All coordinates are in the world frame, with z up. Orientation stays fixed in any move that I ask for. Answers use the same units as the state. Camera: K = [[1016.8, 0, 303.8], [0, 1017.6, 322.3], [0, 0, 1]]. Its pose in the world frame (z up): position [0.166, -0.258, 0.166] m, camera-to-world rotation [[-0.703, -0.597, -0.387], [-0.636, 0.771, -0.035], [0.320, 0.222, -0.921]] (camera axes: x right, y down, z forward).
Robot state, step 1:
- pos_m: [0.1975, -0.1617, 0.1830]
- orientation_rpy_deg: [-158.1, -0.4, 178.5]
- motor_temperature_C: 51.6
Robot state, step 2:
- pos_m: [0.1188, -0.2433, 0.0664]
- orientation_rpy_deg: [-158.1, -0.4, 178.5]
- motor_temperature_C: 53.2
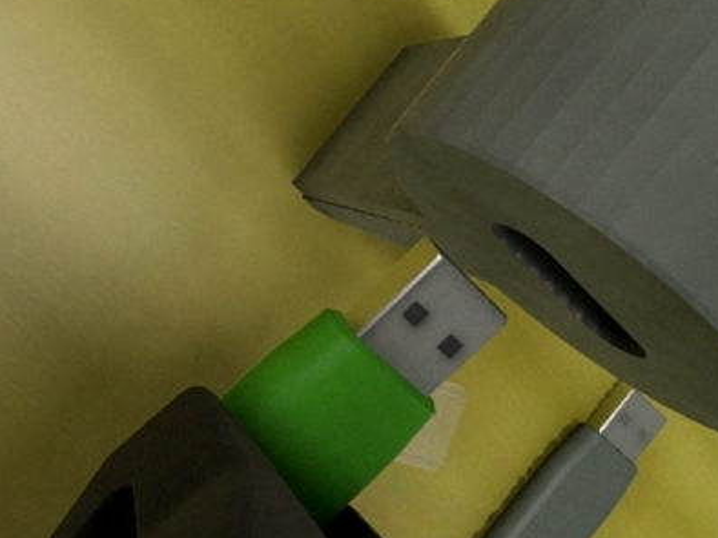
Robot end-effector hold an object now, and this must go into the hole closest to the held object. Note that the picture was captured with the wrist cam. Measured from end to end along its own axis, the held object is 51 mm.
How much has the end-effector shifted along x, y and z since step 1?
[-0.0787, -0.0816, -0.1166]
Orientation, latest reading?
[-158.1, -0.4, 178.5]
